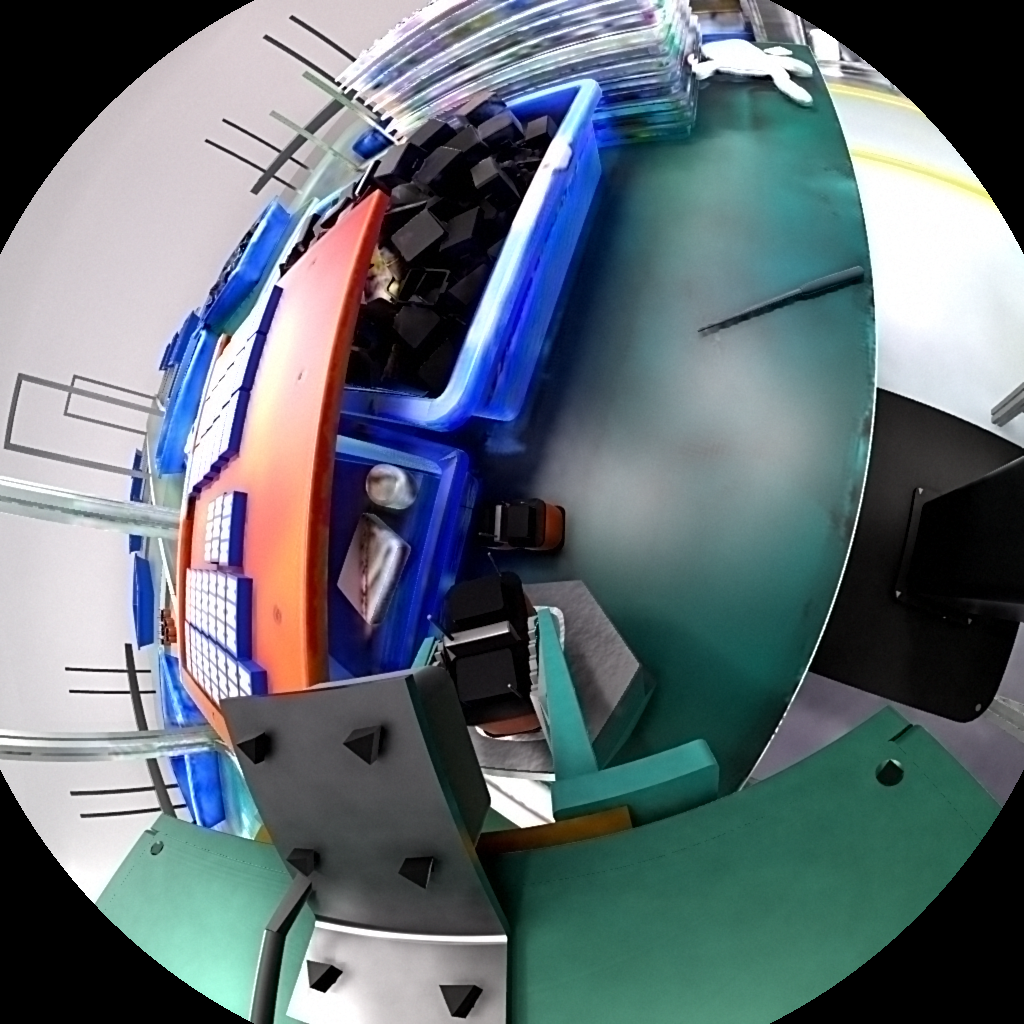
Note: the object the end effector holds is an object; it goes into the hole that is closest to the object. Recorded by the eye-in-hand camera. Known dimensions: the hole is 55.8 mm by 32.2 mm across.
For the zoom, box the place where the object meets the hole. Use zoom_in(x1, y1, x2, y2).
zoom_in(370, 560, 640, 830)
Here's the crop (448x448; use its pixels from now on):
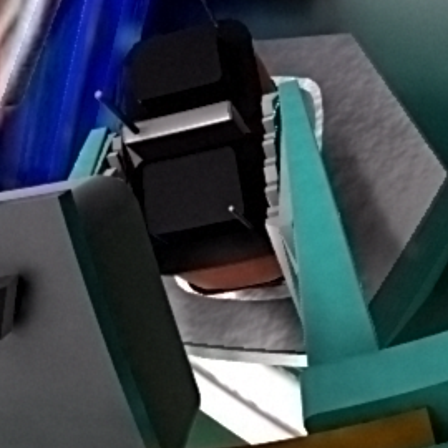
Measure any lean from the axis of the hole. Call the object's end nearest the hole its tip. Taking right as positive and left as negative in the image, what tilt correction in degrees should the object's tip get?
3.0°
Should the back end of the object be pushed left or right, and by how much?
Left, 3.0°
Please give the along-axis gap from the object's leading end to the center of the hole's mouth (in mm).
11.5
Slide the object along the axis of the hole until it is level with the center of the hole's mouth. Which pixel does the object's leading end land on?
[249, 196]
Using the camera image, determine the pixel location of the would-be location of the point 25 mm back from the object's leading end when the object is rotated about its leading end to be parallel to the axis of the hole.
[197, 141]
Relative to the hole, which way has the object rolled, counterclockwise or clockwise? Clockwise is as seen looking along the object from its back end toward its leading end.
Counterclockwise
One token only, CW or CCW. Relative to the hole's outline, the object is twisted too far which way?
CCW
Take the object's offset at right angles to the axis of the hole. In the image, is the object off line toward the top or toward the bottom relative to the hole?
Toward the bottom
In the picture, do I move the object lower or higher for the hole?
Move it higher in the picture.
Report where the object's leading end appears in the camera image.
[235, 181]
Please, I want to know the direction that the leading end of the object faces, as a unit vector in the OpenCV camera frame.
[0.26, 0.63, 0.73]
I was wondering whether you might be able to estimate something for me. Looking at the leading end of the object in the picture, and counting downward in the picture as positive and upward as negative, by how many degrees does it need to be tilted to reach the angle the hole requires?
+3.1°
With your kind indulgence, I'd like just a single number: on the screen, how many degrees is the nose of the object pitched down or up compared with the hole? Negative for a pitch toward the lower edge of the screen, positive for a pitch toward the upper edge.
+3.1°
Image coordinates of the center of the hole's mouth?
[250, 182]
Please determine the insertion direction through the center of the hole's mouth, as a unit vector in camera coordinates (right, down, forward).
[0.31, 0.66, 0.69]
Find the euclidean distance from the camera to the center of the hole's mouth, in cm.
17.1 cm
